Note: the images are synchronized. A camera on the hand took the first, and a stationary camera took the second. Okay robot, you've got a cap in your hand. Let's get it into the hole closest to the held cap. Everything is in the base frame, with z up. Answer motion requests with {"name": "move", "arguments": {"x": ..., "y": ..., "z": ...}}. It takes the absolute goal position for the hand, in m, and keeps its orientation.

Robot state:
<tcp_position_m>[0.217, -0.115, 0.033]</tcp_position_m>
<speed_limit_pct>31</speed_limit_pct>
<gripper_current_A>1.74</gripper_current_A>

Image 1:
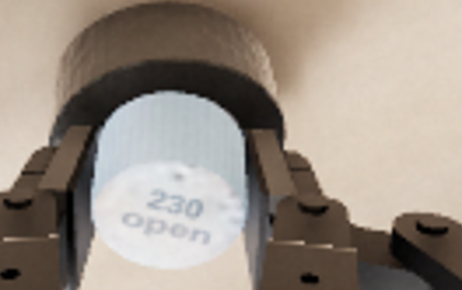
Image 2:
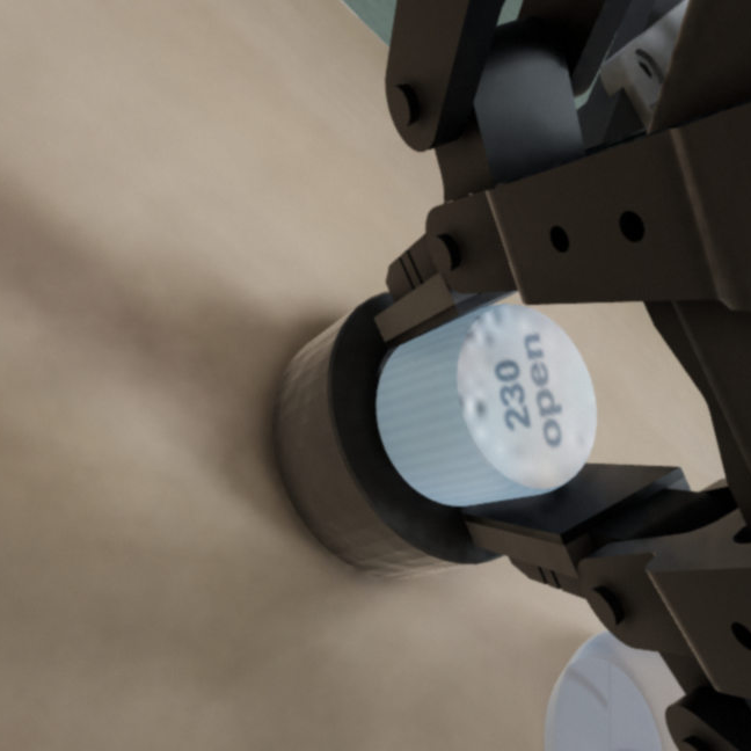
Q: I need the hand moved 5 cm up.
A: {"name": "move", "arguments": {"x": 0.217, "y": -0.115, "z": 0.083}}

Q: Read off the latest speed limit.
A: 31%
